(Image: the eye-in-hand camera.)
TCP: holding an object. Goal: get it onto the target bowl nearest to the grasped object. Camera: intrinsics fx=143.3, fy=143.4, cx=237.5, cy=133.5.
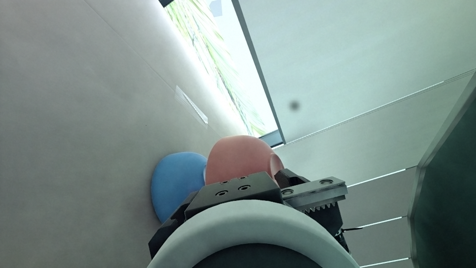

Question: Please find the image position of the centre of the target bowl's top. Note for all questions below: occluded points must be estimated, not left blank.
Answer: (212, 178)

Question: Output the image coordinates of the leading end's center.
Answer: (240, 181)

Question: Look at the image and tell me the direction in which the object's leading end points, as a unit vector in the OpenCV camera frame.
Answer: [-0.81, 0.31, 0.50]

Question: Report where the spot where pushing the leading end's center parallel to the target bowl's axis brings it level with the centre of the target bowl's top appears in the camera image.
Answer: (208, 193)

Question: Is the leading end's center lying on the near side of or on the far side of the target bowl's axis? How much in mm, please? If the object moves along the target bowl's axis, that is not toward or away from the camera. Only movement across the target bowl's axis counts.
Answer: Hard to tell from this view: probably between 34.0 mm to the near side and 19.0 mm to the near side. I'd look again from closer, or from another side.

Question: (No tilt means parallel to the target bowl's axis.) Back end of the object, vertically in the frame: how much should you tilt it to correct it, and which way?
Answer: 7°, up

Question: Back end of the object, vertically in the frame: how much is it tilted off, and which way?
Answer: 7°, down

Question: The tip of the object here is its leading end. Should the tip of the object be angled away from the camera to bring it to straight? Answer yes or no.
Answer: no
